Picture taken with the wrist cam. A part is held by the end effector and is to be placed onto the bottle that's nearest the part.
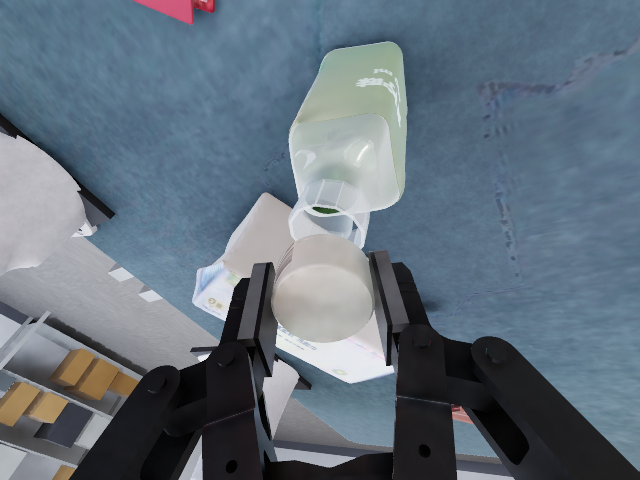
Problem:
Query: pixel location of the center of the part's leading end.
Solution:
(323, 274)
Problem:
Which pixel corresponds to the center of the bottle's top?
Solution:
(326, 234)
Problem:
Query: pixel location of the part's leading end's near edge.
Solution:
(333, 234)
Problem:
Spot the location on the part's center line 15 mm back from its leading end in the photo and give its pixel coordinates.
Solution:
(322, 298)
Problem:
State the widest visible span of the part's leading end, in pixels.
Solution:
94
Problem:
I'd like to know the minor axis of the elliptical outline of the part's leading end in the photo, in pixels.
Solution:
76
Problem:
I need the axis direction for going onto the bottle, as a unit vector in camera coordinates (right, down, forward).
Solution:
[0.24, -0.71, 0.66]
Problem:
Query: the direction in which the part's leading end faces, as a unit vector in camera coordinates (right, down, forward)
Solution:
[0.02, -0.50, 0.87]
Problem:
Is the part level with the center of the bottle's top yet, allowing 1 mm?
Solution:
no
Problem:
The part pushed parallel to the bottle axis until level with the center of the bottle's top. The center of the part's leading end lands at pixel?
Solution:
(330, 249)
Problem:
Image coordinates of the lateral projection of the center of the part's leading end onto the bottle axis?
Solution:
(318, 259)
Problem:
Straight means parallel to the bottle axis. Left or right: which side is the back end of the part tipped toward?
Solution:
Right
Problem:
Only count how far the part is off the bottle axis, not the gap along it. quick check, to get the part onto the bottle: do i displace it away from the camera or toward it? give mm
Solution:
toward the camera, 9 mm
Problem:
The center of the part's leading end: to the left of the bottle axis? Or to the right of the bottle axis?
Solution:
right
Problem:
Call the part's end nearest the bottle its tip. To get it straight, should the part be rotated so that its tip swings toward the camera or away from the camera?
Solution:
Toward the camera
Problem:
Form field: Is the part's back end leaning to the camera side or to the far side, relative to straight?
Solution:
The back end leans 19° to the camera side.
